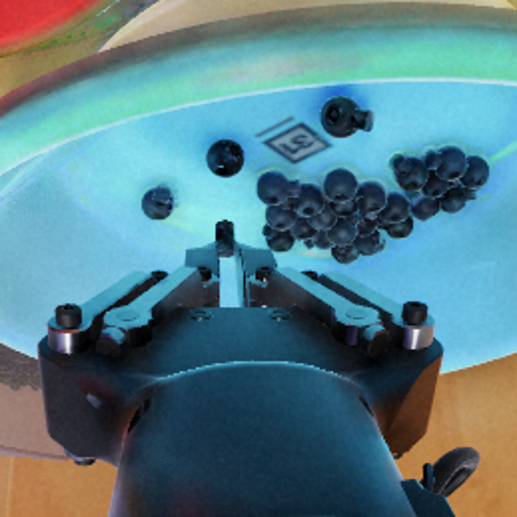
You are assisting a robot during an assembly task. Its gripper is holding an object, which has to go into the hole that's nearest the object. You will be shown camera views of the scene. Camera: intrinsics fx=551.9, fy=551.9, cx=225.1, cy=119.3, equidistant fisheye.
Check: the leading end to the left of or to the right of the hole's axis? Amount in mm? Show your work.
Leading end at [224, 220], hole at [225, 171]
Gap along the axis ≈ 26.0 mm
Pushed straight in, it lands at [224, 169]
Its miss has a component of 0.6 px to the left
Scale that way ≈ 2.21 px/mm
Offset = 0.6 / 2.21 = 0.3 mm
So: 0.3 mm left
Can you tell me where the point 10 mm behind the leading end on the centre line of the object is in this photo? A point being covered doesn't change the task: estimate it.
[225, 241]
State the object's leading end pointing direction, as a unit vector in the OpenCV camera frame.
[-0.02, -0.80, 0.60]
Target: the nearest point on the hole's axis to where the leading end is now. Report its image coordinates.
[225, 222]
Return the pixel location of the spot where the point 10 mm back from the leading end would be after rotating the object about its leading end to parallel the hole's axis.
[224, 241]
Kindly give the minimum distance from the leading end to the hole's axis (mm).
1.7
